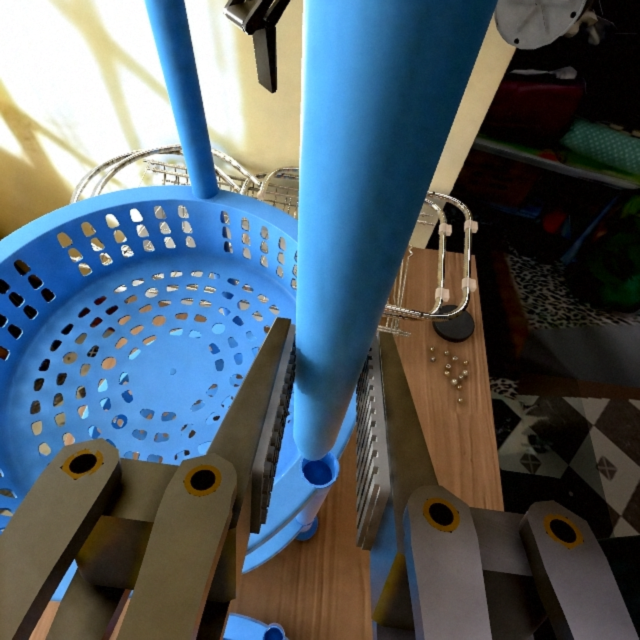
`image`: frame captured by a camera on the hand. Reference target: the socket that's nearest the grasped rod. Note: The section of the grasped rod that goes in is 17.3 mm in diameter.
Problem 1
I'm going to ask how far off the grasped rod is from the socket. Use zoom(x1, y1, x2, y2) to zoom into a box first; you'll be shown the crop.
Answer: zoom(270, 390, 380, 500)
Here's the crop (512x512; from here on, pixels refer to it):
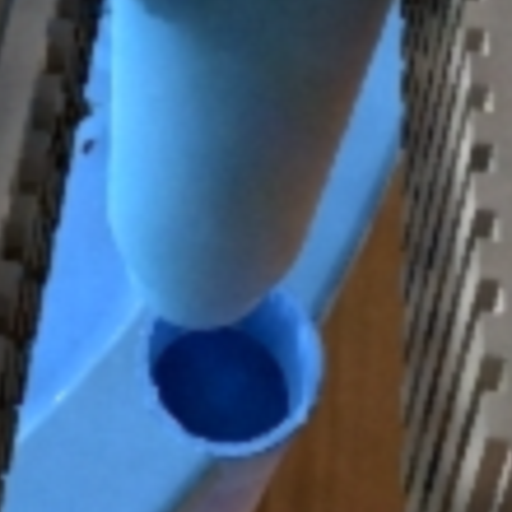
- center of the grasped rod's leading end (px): (201, 252)
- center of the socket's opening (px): (229, 358)
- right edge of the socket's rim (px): (309, 359)
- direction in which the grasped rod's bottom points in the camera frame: [-0.06, 0.53, 0.85]
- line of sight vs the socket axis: 12°
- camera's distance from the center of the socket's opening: 24.2 cm
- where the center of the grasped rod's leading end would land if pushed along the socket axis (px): (191, 300)
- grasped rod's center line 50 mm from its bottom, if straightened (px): (230, 107)
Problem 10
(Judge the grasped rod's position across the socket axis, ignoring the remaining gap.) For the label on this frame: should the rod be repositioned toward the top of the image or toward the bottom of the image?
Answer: Bottom
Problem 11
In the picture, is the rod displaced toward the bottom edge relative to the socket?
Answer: No
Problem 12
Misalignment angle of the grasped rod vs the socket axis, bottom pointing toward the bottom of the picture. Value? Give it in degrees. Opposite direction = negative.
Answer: 0
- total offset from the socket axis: 8.3 mm
